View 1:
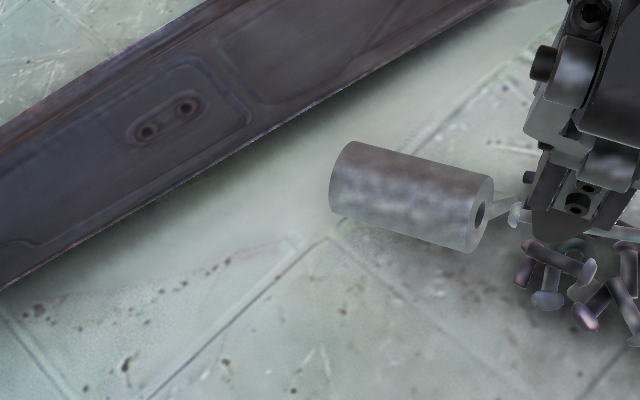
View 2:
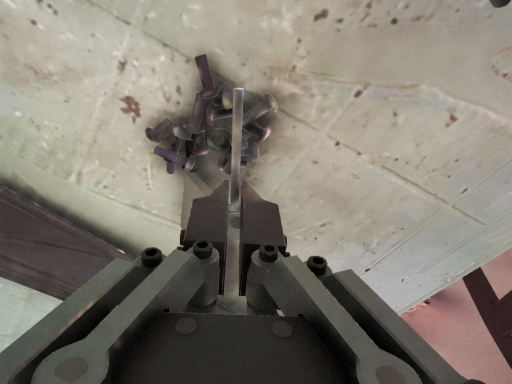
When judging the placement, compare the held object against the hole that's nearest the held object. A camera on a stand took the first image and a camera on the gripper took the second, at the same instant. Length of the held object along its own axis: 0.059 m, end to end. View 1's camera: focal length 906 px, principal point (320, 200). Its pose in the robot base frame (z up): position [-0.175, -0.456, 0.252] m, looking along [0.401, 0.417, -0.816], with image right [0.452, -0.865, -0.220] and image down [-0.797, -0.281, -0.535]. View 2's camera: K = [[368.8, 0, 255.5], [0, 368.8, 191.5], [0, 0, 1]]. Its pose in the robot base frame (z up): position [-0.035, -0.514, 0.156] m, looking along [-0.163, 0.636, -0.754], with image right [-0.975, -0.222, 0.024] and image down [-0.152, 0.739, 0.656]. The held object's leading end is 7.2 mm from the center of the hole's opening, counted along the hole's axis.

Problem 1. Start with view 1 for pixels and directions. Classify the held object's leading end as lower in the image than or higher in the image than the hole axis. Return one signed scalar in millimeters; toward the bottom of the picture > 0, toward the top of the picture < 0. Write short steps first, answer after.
Leading end at (508, 213), hole at (480, 215)
Gap along the axis ≈ 7.2 mm
Pushed straight in, it lands at (483, 206)
Its miss has a component of 9.0 px toward the top of the picture
Scale that way ≈ 3.59 px/mm
Offset = 9.0 / 3.59 = 2.5 mm
Answer: -2.5
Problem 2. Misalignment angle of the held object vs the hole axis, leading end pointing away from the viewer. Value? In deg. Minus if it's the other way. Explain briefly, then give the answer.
If it were straight, the held object would be seen about 78° from end-on
It's seen about 83° from end-on
Its back end leans 83 - 78 = 5° away from the viewer, so its leading end points toward the viewer
Answer: -5
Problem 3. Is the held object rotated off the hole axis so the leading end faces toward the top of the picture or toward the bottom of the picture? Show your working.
Leading end at (508, 213)
30 mm back along its center line: (620, 233)
If it were straight, that would be at (617, 243)
The difference has a component of 11.0 px toward the top of the picture
At about 3.79 px/mm, that's 11.0 / 3.79 = 2.9 mm
Its back end leans asin(2.9 / 30) = 6° that way, so its leading end points toward the bottom of the picture
Answer: Down
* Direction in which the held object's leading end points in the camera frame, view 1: [-0.93, -0.17, 0.32]
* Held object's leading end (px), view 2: (233, 211)
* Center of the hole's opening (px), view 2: (237, 222)
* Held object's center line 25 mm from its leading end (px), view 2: (235, 166)
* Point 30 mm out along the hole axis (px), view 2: (248, 173)
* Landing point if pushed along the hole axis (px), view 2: (231, 222)
